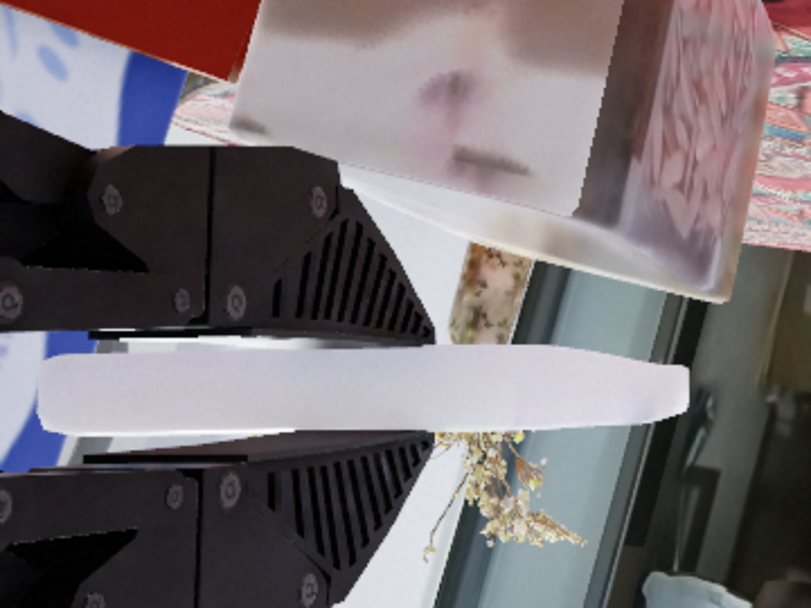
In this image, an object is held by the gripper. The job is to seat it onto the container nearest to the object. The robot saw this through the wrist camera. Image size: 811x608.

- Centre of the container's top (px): [522, 236]
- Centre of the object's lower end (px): [416, 356]
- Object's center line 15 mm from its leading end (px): [416, 409]
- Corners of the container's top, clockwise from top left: [204, 128], [593, 217], [733, 308], [481, 246]
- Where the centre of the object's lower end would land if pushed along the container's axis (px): [458, 215]
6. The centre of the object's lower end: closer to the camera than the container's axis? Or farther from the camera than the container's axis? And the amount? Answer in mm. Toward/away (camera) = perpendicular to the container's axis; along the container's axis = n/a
Hard to tell from this view: somewhere between 33.0 mm closer and 4.0 mm closer. I'd look again from closer, or from another side.
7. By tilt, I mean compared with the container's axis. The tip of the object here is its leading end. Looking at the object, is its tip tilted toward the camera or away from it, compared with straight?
away
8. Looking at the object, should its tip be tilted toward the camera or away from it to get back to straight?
toward
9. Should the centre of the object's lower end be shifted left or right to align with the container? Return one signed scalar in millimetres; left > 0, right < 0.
-19.1
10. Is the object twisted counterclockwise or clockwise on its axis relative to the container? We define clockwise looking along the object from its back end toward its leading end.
Clockwise
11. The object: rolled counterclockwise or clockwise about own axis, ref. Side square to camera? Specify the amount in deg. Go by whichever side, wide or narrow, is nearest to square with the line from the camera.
25° counterclockwise
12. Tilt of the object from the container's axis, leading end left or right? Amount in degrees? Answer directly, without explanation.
15° left
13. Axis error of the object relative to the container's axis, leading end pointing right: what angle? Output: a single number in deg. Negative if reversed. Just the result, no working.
-15
